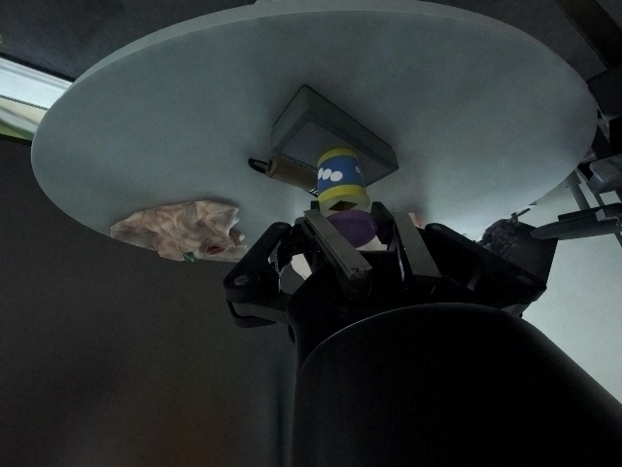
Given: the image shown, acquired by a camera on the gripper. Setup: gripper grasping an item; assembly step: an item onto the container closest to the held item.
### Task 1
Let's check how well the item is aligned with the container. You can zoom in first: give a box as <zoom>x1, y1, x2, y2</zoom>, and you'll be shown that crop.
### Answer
<zoom>300, 170, 420, 290</zoom>
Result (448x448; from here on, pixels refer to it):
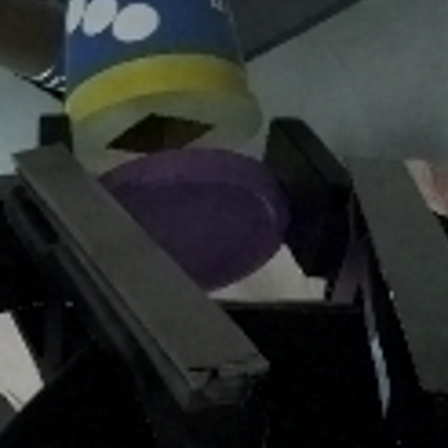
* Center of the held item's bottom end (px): [171, 223]
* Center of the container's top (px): [159, 138]
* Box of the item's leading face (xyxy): [59, 146, 287, 282]
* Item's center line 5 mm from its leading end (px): [175, 241]
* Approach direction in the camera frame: [-0.06, -0.96, 0.29]
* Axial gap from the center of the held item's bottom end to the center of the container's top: 22.0 mm
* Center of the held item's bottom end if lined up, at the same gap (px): [170, 225]
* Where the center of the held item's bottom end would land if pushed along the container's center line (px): [160, 135]
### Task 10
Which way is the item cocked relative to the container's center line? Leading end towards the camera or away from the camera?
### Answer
Away
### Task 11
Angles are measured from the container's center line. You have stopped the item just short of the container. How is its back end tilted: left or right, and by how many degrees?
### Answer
Right, 3°
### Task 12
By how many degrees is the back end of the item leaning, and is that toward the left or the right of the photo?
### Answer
3°, toward the right.
